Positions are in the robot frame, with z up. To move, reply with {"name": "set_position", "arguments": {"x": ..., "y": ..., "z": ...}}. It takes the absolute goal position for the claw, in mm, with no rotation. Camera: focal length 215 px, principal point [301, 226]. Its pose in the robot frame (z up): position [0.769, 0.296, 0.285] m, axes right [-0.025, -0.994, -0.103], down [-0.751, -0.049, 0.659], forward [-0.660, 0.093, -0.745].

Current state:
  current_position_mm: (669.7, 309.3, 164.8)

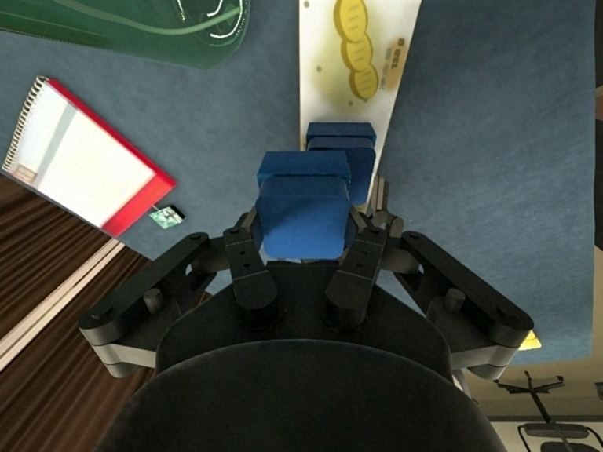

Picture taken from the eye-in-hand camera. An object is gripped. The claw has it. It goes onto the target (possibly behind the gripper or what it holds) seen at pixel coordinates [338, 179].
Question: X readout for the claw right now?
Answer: 669.7
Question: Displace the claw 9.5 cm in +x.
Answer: {"name": "set_position", "arguments": {"x": 764.7, "y": 309.3, "z": 164.8}}
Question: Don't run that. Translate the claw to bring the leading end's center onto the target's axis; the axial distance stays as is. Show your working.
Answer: Now at (669.7, 309.3, 164.8)
Move by (1.5, -29.4, 0.0)
x: 669.7 + 1.5 = 671.2
y: 309.3 - 29.4 = 279.9
z: 164.8 + 0.0 = 164.8
So: {"name": "set_position", "arguments": {"x": 671.2, "y": 279.9, "z": 164.8}}
